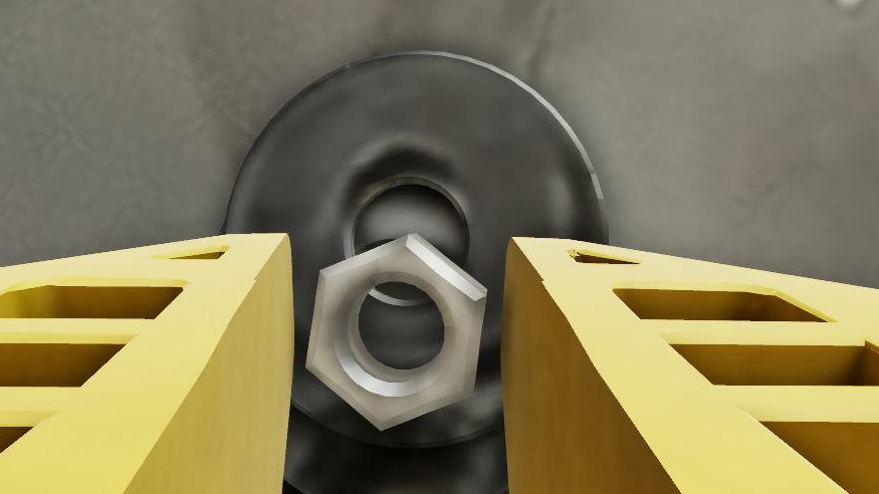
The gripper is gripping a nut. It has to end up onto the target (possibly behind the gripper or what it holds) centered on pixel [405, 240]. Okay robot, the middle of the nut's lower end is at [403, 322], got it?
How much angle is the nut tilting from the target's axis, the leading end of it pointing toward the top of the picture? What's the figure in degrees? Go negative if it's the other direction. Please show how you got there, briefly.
Leading end at [403, 322]
10 mm back along its center line: [390, 337]
If it were straight, that would be at [378, 325]
The difference has a component of 12.0 px toward the bottom of the picture
At about 11.88 px/mm, that's 12.0 / 11.88 = 1.0 mm
Its rear end leans asin(1.0 / 10) = 6° that way, so its leading end points toward the top of the picture
=> 6
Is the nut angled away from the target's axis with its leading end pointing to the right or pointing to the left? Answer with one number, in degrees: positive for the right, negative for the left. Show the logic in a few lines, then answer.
Leading end at [403, 322]
10 mm back along its center line: [390, 337]
If it were straight, that would be at [378, 325]
The difference has a component of 11.5 px to the right
At about 11.26 px/mm, that's 11.5 / 11.26 = 1.0 mm
Its rear end leans asin(1.0 / 10) = 6° that way, so its leading end points to the left
=> -6
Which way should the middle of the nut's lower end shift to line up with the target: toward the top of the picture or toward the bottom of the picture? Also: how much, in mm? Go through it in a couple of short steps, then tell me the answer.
Leading end at [403, 322], target at [405, 240]
Gap along the axis ≈ 9.0 mm
Pushed straight on, it lands at [422, 321]
Its miss has a component of 81.0 px toward the bottom of the picture
Scale that way ≈ 9.33 px/mm
Offset = 81.0 / 9.33 = 8.7 mm
=> Up, 8.7 mm
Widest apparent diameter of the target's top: 401 px
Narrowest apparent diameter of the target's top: 387 px
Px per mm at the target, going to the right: 8.9
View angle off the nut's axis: 10 deg
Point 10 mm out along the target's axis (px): [383, 232]
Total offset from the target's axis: 8.9 mm
